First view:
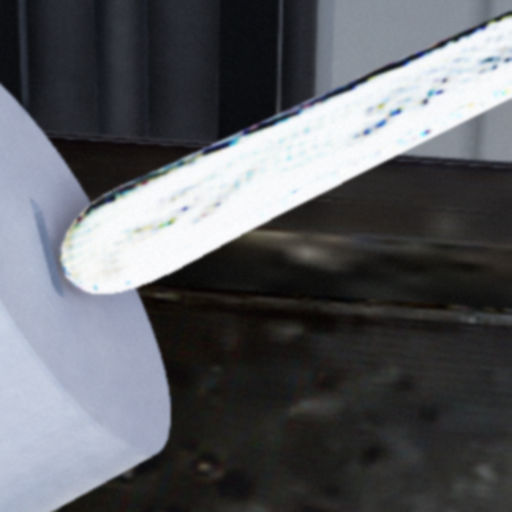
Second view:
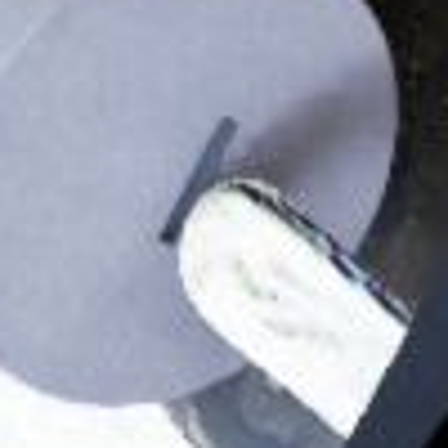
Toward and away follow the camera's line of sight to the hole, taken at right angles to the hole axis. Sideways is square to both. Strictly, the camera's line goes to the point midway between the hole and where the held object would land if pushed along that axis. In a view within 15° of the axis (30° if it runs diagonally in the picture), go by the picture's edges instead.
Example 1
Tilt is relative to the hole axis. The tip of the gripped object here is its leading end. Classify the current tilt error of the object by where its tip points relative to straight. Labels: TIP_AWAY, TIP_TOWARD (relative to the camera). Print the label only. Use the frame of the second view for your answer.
TIP_TOWARD
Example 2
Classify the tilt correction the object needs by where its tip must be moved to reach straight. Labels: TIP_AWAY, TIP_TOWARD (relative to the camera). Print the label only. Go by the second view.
TIP_AWAY
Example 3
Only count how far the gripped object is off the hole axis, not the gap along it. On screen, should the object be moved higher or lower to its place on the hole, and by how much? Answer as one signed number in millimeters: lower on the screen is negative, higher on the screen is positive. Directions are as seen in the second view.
+3.7 mm
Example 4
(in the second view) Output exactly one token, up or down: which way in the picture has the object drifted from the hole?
down
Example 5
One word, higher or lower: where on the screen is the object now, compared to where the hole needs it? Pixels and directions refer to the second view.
lower
